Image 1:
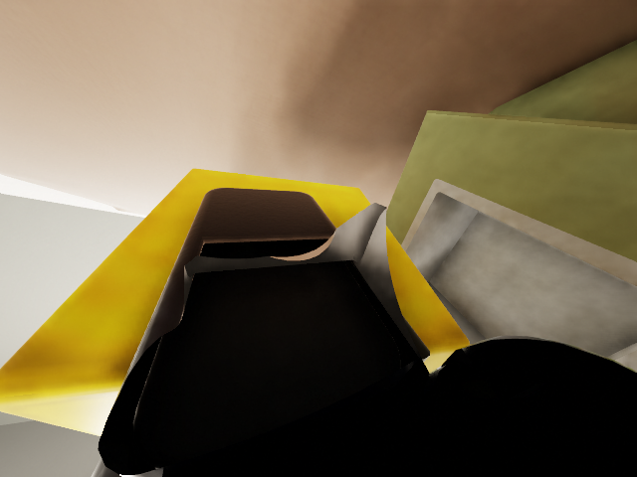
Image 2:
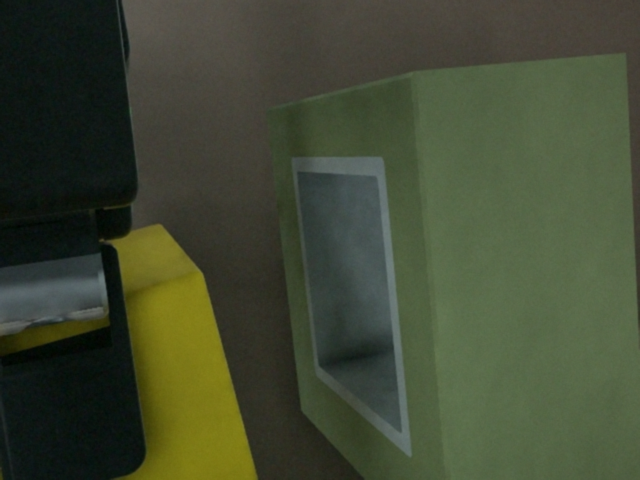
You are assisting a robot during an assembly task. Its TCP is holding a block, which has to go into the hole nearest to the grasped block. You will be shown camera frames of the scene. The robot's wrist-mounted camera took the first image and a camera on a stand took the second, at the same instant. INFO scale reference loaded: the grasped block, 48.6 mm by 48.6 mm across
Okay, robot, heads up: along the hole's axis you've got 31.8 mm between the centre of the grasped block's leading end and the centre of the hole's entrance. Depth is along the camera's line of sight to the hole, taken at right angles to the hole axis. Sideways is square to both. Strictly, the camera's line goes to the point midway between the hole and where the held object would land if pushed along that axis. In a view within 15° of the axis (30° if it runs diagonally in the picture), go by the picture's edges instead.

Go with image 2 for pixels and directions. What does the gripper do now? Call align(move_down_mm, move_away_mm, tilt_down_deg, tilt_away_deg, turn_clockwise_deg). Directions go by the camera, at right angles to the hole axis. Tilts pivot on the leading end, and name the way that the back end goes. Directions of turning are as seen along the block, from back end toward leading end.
align(-8.5, 0.9, -8, -2, -5)
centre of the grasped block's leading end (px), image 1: (360, 295)
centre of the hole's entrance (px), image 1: (459, 295)
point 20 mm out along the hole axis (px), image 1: (411, 304)
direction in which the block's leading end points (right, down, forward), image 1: [0.97, 0.05, 0.24]
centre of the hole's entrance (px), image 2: (343, 287)
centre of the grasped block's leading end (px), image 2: (209, 352)
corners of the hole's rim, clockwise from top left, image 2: (296, 171), (377, 176), (402, 435), (318, 365)
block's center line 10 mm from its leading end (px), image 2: (161, 369)
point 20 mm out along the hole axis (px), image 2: (256, 302)
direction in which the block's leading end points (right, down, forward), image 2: [0.92, -0.28, 0.28]
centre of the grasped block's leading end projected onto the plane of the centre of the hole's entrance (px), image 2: (351, 324)
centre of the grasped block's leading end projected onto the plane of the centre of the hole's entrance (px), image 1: (435, 283)
